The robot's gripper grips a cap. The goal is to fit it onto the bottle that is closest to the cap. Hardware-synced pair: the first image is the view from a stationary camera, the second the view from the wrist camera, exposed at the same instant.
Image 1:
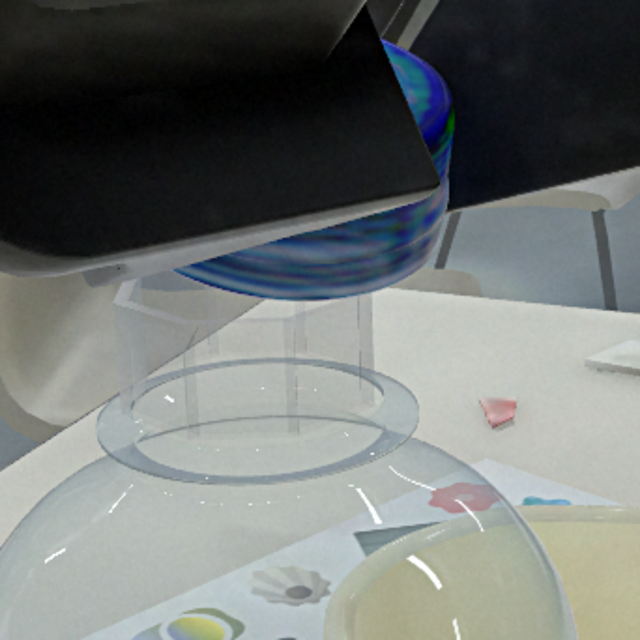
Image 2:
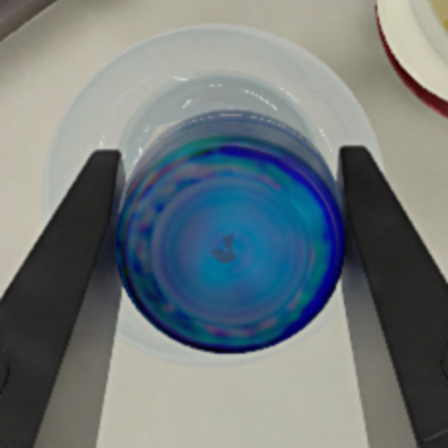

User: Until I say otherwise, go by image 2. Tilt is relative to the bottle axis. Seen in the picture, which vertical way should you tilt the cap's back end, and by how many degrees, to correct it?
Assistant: Up, 16°

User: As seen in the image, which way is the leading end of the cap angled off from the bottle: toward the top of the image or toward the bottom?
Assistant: top

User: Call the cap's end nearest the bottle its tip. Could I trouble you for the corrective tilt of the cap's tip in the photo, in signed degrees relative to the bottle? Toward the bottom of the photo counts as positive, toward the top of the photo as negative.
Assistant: +16°

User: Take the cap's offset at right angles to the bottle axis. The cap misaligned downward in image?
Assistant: Yes

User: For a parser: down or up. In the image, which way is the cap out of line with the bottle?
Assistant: down

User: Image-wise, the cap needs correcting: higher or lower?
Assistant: Higher

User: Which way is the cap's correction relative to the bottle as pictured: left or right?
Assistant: Left
